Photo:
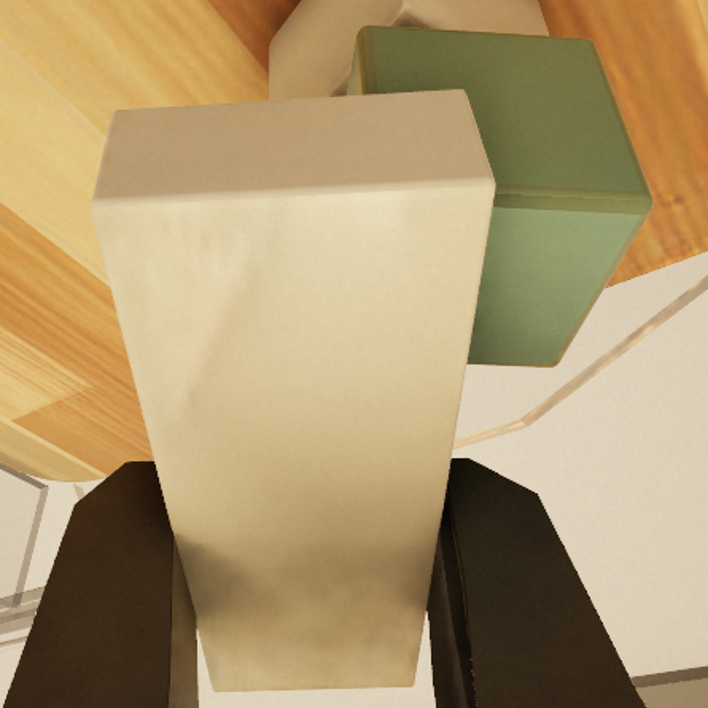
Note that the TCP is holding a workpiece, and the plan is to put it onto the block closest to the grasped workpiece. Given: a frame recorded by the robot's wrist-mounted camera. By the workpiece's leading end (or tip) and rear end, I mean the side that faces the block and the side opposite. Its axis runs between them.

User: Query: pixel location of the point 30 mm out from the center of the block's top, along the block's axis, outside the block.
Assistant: (526, 544)

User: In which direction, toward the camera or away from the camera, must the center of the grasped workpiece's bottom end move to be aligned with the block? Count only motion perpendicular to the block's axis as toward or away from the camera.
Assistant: toward

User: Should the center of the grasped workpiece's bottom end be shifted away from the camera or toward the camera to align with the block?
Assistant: toward

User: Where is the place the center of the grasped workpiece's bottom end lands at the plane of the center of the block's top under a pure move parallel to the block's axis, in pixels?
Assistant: (300, 368)

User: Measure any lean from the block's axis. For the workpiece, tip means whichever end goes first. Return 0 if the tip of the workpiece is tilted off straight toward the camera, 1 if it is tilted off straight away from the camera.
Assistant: 1

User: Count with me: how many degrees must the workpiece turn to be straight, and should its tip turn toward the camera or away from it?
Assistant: 7 degrees, toward the camera.

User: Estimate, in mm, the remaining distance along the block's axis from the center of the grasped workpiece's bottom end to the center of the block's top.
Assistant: 8.9 mm

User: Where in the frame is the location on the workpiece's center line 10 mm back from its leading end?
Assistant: (304, 499)

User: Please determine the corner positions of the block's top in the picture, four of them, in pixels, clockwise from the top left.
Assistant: (371, 188), (665, 202), (561, 373), (332, 364)

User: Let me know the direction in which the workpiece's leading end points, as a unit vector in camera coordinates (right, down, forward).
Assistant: [0.00, -0.72, 0.70]

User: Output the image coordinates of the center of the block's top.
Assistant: (479, 293)

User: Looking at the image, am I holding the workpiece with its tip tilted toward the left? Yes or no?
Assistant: Yes

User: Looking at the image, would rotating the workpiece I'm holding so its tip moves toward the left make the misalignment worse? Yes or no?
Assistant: Yes

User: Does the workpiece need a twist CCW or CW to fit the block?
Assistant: It needs a 7° twist CW.

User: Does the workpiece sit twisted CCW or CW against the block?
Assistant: It sits twisted 7° CCW.

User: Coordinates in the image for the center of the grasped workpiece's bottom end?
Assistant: (301, 429)
